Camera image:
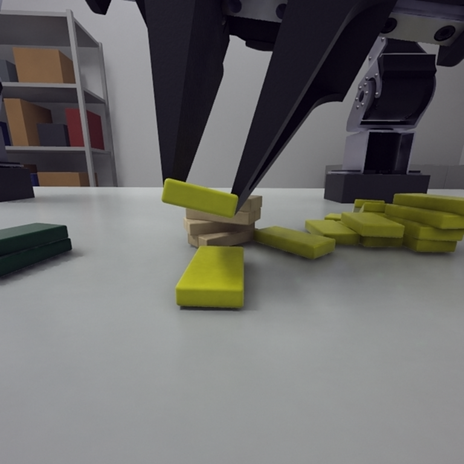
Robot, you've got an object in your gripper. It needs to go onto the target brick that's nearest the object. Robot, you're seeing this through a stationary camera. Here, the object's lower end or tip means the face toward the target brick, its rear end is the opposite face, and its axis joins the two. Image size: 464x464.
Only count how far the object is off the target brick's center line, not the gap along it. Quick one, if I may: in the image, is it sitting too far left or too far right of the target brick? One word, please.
left

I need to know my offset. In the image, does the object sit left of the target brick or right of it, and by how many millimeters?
Left of it, 5 mm

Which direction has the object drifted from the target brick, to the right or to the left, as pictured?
It has drifted to the left.

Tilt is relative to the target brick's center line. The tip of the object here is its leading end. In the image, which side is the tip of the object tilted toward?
Left

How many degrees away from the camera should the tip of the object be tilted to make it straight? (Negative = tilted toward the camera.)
5°

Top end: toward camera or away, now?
away

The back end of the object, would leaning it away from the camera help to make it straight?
No
